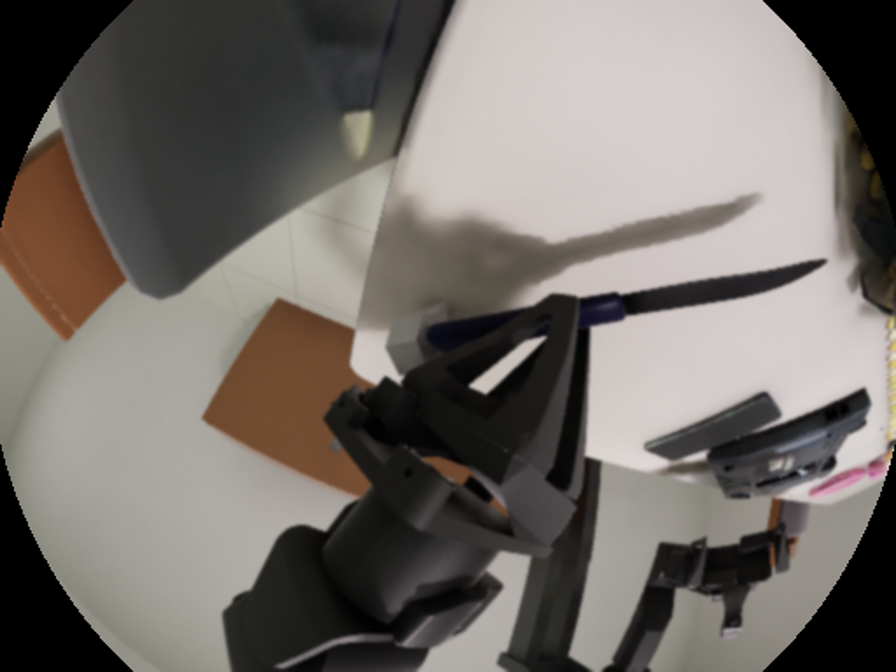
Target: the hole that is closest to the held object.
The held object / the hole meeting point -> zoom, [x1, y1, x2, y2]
[370, 240, 550, 420]
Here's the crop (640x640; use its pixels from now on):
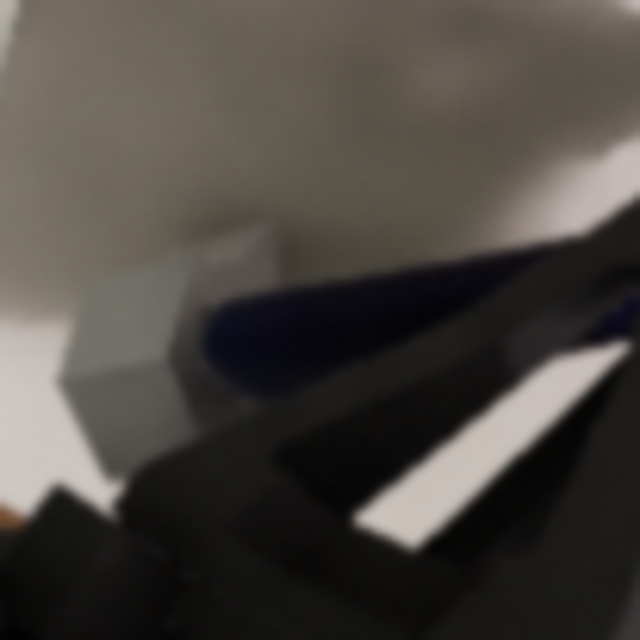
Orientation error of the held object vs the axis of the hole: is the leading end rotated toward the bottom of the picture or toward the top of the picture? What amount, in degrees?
0.0°
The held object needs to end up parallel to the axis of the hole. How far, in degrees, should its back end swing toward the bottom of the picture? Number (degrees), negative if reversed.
0.0
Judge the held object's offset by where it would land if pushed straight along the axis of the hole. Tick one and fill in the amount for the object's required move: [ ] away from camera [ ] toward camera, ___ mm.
Away from camera, 7.3 mm
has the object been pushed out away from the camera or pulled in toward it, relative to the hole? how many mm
pulled in toward the camera, 7.3 mm
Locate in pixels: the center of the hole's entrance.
[241, 362]
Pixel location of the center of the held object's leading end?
[222, 362]
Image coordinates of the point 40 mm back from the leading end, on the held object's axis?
[424, 324]
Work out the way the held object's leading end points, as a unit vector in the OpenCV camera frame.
[-0.78, 0.15, 0.60]
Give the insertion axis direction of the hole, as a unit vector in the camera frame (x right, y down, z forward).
[-0.82, 0.16, 0.55]
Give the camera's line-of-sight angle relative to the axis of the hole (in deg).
54.7°
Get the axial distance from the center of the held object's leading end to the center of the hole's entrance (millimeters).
1.2 mm
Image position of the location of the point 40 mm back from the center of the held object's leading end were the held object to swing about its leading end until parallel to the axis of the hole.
[432, 322]
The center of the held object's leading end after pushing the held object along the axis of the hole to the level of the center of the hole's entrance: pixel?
[216, 363]
